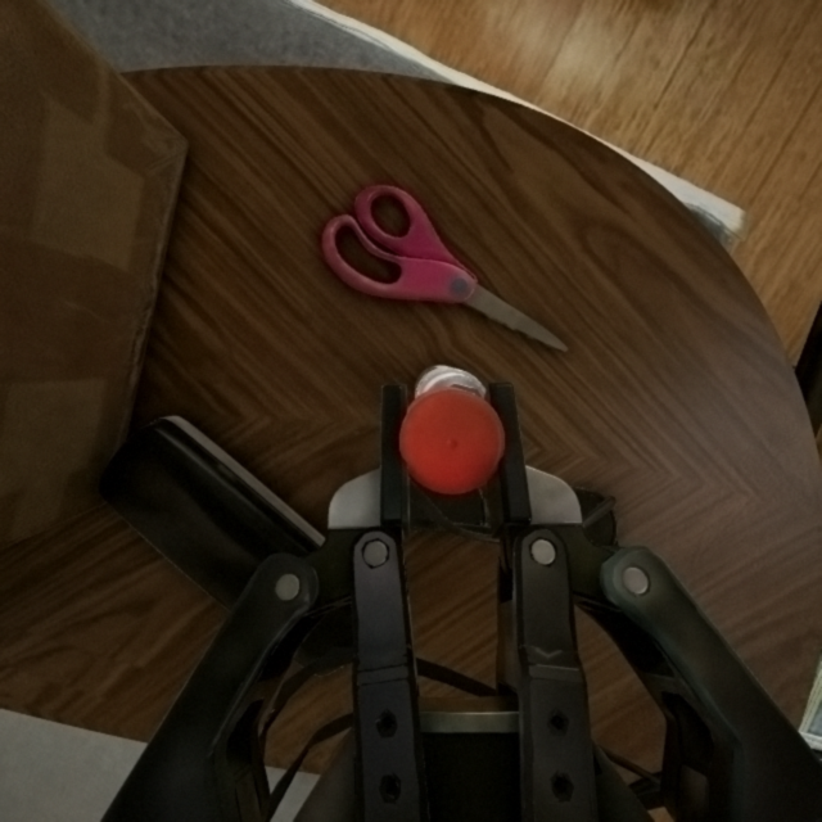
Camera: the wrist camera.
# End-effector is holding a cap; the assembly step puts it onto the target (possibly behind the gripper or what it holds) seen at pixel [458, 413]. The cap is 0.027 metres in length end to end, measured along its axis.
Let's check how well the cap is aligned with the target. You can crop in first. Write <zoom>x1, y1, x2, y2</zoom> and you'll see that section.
<zoom>370, 320, 540, 490</zoom>
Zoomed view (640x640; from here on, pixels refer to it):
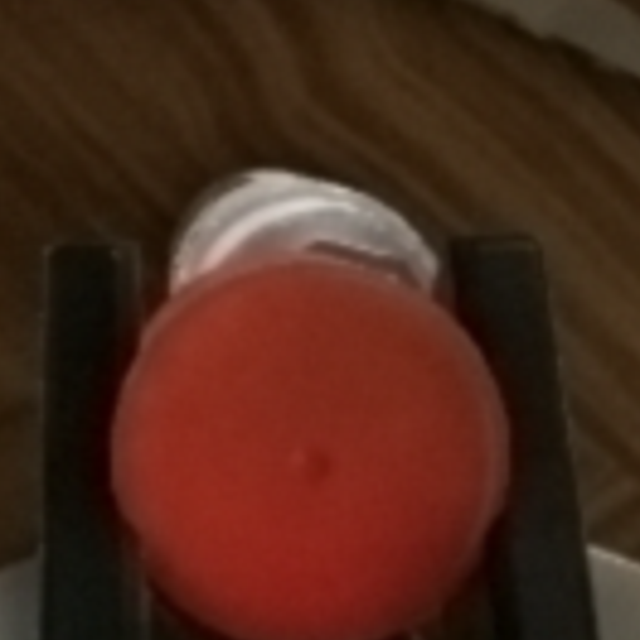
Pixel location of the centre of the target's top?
(334, 352)
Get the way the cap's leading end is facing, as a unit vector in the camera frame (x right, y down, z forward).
[0.01, -0.08, 1.00]
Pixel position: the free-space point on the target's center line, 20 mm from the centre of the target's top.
(365, 389)
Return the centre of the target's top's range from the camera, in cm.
13.6 cm
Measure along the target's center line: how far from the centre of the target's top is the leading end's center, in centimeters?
Can't tell exactly when looking along the axis: roughly 0.10 to 1.50 cm. A side view would settle it.
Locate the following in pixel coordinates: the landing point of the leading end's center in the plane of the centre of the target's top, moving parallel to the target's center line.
(282, 407)
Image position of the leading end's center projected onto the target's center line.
(339, 357)
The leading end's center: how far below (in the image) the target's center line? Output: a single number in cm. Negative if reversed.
0.46
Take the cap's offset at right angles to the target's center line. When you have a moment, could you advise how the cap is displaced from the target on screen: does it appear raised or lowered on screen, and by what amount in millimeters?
Lowered, 4.6 mm
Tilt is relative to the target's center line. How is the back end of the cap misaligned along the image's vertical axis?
Tilted up
